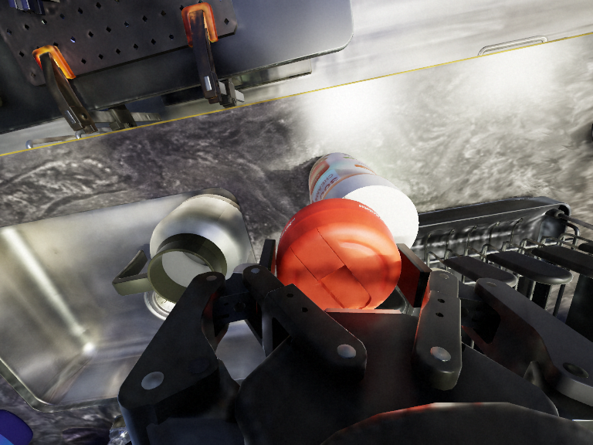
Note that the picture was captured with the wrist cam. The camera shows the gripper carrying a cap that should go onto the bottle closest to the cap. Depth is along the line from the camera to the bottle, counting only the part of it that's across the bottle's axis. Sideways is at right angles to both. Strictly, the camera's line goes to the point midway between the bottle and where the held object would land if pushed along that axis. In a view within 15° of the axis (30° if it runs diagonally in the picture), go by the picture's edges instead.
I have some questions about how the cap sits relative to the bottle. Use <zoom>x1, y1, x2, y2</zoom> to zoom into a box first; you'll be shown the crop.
<zoom>200, 100, 510, 410</zoom>
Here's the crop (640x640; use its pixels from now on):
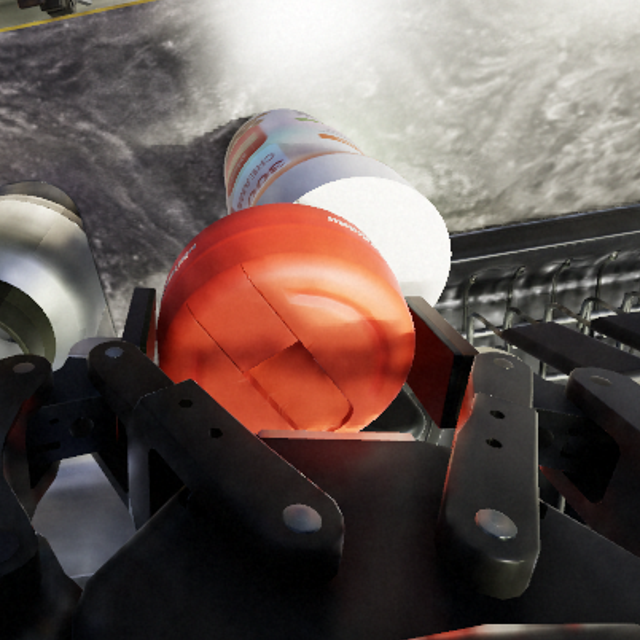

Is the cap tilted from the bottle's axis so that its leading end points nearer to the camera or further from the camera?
nearer

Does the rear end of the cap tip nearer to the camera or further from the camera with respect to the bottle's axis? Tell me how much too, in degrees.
6° further

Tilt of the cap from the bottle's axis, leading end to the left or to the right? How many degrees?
3° right
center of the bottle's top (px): (350, 275)
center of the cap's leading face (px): (272, 307)
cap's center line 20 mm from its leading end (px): (281, 346)
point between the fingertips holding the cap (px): (270, 308)
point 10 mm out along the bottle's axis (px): (359, 288)
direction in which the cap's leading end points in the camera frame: [-0.01, -0.49, 0.87]
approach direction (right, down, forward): [-0.02, -0.39, 0.92]
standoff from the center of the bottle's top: 7.0 mm
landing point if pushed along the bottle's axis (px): (269, 297)
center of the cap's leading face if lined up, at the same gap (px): (356, 284)
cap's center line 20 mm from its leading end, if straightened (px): (282, 340)
